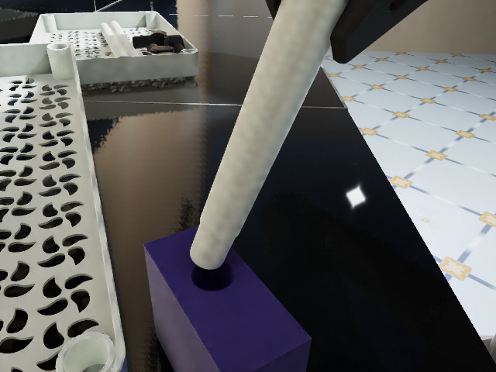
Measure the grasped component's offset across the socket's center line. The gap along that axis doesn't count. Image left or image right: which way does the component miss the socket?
Image left
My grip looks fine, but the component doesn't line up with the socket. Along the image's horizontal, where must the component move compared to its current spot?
To the right of it.
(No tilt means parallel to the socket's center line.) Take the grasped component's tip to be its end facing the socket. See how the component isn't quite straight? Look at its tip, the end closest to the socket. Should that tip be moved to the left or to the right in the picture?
Right
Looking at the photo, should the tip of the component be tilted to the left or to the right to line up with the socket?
To the right.
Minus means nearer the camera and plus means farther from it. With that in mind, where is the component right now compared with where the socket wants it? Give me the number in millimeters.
+4.4 mm
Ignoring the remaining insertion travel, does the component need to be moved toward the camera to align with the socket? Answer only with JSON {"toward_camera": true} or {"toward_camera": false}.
{"toward_camera": true}
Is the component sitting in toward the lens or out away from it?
out
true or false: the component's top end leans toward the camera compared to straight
true
